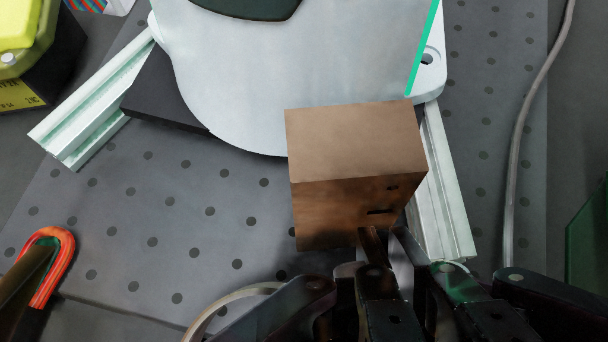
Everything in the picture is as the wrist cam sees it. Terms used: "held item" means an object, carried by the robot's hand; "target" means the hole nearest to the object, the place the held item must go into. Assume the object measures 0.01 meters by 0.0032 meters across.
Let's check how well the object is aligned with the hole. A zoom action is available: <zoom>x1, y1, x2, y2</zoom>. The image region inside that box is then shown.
<zoom>340, 180, 440, 280</zoom>
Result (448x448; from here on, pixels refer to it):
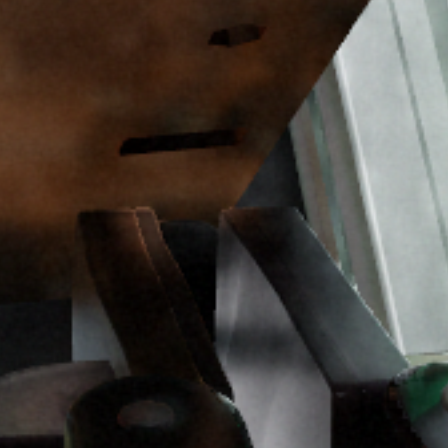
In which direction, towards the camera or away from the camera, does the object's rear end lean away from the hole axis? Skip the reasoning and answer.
Away
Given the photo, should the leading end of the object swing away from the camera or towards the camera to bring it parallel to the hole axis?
Away
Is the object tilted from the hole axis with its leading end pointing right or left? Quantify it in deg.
Right, 9°
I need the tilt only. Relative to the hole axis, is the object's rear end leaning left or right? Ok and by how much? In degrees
Left, 9°
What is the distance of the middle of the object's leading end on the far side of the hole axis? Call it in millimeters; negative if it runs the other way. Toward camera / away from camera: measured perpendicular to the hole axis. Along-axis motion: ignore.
+2
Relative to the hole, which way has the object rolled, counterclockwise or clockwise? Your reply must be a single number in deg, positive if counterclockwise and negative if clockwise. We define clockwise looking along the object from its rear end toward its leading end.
-1
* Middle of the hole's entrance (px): x=182, y=141
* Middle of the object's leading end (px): x=178, y=218
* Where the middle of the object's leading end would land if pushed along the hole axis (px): x=165, y=149
